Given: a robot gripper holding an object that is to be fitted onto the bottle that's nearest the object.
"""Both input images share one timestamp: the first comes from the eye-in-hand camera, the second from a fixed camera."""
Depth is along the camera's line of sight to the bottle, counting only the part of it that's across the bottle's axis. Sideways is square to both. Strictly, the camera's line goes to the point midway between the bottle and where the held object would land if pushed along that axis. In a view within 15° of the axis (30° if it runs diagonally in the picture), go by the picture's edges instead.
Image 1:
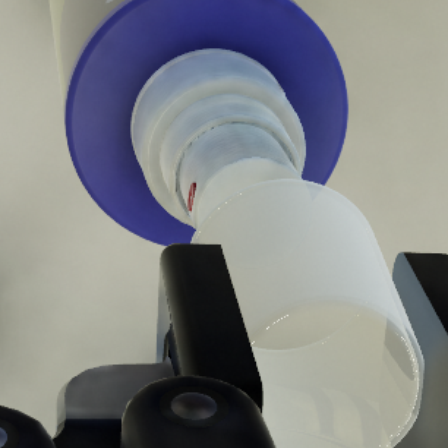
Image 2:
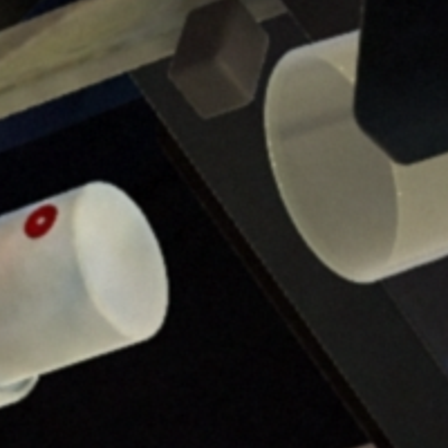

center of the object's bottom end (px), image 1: [281, 268]
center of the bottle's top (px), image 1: [253, 215]
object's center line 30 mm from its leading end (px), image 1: [323, 384]
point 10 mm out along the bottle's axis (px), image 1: [265, 239]
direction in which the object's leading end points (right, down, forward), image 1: [0.02, -0.33, 0.94]
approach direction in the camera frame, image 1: [0.00, -0.29, 0.96]
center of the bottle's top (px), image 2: [124, 258]
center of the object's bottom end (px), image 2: [334, 164]
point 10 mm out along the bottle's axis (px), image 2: [204, 231]
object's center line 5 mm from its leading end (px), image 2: [376, 151]
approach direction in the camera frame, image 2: [-0.77, 0.33, 0.55]
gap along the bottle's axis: 26 mm
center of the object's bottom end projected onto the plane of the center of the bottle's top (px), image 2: [122, 239]
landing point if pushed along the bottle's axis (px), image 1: [250, 201]

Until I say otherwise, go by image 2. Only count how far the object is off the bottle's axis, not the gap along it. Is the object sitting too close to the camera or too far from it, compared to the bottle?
Too far

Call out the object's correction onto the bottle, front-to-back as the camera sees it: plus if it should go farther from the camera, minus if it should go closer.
-1 mm

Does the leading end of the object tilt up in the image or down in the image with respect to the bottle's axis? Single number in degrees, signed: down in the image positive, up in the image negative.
-1

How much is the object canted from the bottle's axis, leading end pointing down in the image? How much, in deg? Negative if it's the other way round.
-1

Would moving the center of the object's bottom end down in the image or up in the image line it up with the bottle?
down

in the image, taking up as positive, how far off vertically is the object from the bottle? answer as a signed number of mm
+2 mm

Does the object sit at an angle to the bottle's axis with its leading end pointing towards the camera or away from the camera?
away

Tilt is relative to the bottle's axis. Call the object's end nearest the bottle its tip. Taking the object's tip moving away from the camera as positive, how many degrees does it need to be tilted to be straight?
-3°

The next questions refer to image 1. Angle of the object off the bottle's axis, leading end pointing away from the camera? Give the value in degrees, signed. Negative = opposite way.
-2
